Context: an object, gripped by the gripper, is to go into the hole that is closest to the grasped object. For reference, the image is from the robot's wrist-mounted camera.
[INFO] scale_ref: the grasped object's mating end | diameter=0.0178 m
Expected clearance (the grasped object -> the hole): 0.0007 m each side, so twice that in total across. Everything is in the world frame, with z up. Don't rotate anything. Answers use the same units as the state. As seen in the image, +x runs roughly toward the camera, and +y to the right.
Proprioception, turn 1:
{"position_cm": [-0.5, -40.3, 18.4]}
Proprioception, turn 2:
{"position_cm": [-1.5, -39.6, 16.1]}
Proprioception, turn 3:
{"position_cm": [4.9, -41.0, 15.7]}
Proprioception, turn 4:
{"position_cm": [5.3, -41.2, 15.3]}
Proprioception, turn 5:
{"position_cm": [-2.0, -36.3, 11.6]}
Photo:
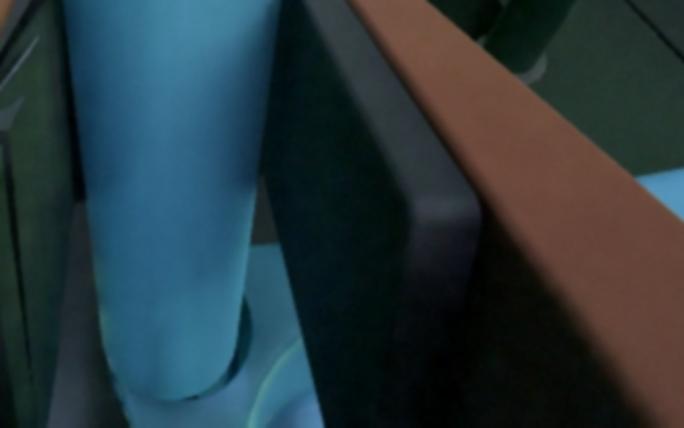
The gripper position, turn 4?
[5.3, -41.2, 15.3]
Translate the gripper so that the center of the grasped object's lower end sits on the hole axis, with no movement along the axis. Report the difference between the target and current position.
[-0.4, 0.2, 0.0]
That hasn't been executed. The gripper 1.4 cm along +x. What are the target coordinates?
[-0.6, -36.3, 11.6]
